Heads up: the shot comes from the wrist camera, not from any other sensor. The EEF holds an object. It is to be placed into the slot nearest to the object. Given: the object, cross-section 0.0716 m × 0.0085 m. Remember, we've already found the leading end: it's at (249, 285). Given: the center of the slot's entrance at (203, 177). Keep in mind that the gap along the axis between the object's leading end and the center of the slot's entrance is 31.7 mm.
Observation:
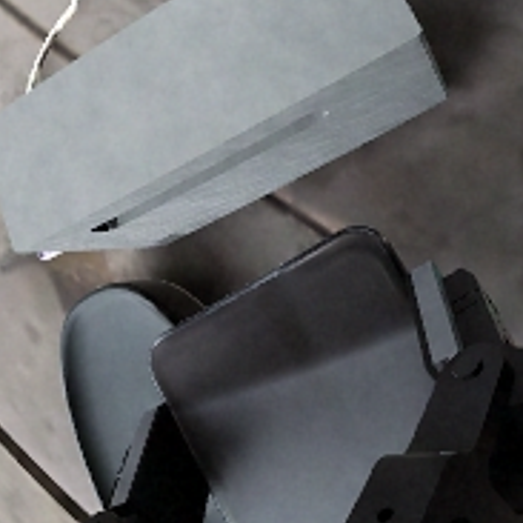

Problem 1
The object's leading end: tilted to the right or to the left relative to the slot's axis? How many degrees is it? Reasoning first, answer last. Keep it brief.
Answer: Leading end at (249, 285)
50 mm back along its center line: (345, 463)
If it were straight, that would be at (334, 464)
The difference has a component of 10.8 px to the right
At about 4.17 px/mm, that's 10.8 / 4.17 = 2.6 mm
Its tail end leans asin(2.6 / 50) = 3° that way, so its leading end points to the left
Final answer: 3° left

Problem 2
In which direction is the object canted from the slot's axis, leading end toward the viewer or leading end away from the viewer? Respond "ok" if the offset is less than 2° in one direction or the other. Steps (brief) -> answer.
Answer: If it were straight, the object would be seen about 87° from end-on
It's seen about 80° from end-on
Its tail end leans 87 - 80 = 7° toward the viewer, so its leading end points away from the viewer
Final answer: Away

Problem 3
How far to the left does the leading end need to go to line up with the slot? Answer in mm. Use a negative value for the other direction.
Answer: -0.2
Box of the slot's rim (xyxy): [89, 110, 326, 232]
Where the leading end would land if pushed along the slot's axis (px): (199, 171)
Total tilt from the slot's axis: 7°
